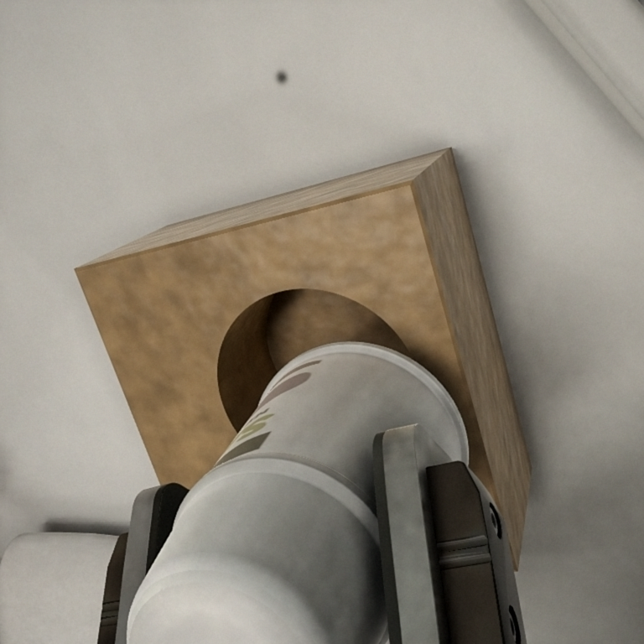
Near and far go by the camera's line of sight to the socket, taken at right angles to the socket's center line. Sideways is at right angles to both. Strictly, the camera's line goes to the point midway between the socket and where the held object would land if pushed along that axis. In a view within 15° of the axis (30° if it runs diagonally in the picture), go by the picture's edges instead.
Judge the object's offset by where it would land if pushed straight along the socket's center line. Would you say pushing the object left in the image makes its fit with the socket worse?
No
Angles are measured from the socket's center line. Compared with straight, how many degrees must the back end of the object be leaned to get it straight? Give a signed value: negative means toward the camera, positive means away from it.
+6.1°
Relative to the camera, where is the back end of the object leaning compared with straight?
Toward the camera
